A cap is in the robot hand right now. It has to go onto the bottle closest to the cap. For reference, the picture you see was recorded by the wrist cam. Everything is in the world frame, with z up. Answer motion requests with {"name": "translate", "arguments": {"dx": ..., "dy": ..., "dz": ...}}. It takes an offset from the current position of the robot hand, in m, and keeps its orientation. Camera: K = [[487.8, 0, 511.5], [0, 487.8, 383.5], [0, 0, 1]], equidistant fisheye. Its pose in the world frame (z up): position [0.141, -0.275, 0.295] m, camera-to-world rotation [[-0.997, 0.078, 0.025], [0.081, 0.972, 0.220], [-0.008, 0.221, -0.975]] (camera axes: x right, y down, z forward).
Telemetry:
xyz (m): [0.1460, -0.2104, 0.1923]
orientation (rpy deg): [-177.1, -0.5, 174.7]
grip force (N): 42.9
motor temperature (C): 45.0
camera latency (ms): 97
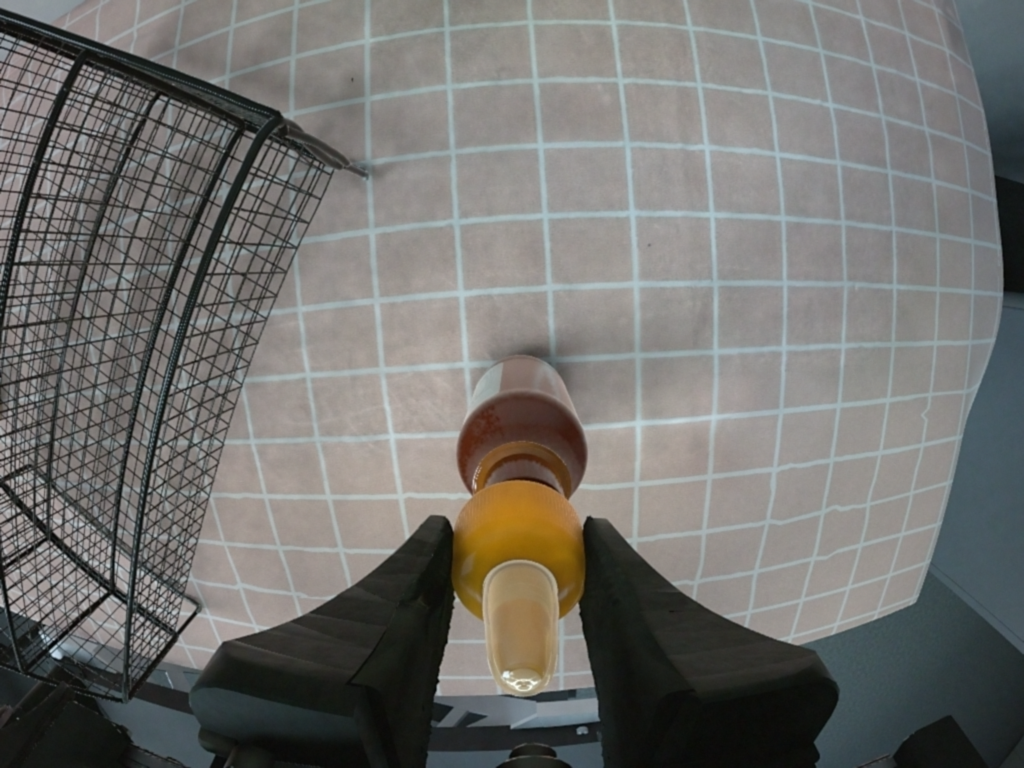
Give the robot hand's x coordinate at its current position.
0.1460

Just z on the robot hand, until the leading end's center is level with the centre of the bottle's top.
{"name": "translate", "arguments": {"dx": 0.0000, "dy": 0.0000, "dz": -0.0167}}

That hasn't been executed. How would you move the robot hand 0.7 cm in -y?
{"name": "translate", "arguments": {"dx": 0.0000, "dy": -0.0070, "dz": 0.0000}}
